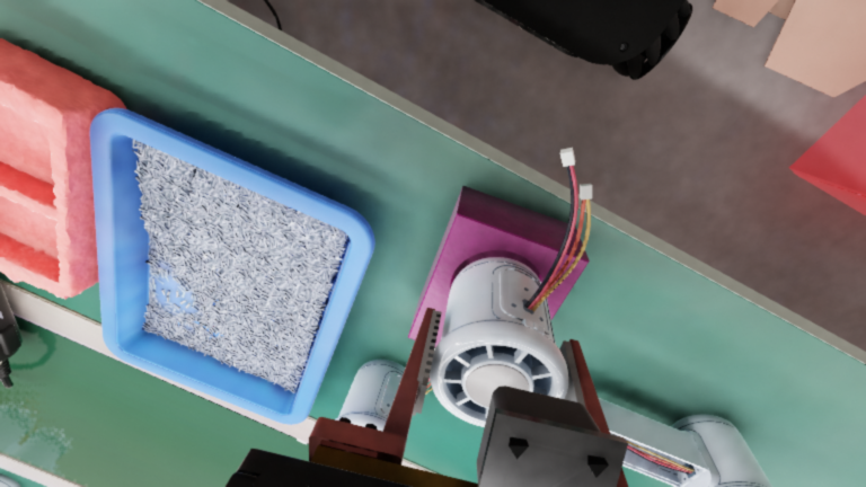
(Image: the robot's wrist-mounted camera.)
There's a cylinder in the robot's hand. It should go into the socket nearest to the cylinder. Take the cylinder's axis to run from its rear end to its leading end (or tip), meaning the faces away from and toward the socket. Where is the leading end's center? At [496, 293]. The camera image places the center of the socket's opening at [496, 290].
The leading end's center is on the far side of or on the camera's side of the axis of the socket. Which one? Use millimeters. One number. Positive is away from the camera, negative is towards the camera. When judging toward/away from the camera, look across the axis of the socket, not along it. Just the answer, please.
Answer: -2.8
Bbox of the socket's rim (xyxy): [450, 250, 543, 326]
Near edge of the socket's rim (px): [496, 249]
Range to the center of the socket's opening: 22.1 cm
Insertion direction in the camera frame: [0.15, -0.48, 0.87]
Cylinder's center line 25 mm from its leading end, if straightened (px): [496, 323]
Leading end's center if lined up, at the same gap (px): [496, 297]
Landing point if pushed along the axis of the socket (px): [496, 286]
